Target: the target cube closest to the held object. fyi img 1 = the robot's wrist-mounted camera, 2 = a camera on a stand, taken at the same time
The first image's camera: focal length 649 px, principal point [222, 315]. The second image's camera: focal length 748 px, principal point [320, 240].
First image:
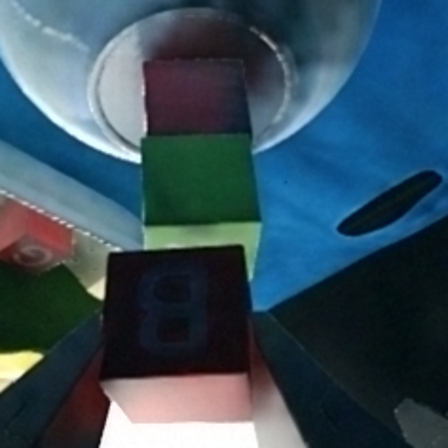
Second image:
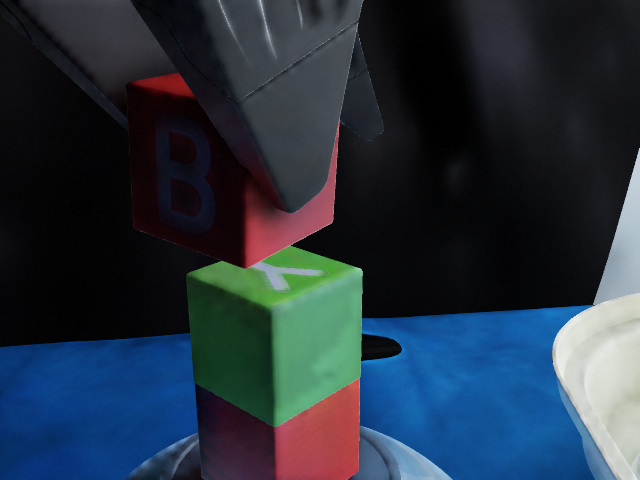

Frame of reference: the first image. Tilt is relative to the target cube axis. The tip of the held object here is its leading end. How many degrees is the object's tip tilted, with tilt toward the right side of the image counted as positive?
5°

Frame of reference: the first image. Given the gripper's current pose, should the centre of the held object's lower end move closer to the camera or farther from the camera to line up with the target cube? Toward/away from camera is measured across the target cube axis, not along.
farther

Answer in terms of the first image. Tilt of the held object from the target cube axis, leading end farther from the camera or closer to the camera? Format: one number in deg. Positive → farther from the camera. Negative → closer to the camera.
1

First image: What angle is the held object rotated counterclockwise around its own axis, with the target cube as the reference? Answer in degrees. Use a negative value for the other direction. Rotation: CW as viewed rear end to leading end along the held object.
9

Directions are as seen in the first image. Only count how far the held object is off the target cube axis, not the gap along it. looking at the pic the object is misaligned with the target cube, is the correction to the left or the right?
to the right

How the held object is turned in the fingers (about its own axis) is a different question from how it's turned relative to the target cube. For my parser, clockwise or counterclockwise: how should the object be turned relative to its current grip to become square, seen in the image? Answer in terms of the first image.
clockwise

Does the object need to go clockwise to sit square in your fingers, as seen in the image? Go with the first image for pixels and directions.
Yes
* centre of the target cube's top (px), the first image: [201, 257]
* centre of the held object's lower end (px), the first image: [185, 281]
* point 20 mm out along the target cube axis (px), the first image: [207, 325]
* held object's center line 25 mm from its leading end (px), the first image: [182, 382]
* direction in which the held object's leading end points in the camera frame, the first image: [0.00, -0.89, 0.46]
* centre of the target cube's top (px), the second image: [274, 270]
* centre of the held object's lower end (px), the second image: [235, 226]
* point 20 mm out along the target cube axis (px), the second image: [272, 187]
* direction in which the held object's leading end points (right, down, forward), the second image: [-0.05, 0.91, 0.40]
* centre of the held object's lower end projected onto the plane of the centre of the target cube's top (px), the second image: [239, 297]
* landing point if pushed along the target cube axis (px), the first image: [181, 224]

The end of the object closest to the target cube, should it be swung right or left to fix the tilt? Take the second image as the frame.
It should be swung right.

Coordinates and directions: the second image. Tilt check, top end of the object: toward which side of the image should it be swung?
Left

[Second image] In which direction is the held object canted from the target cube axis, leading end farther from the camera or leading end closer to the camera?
farther
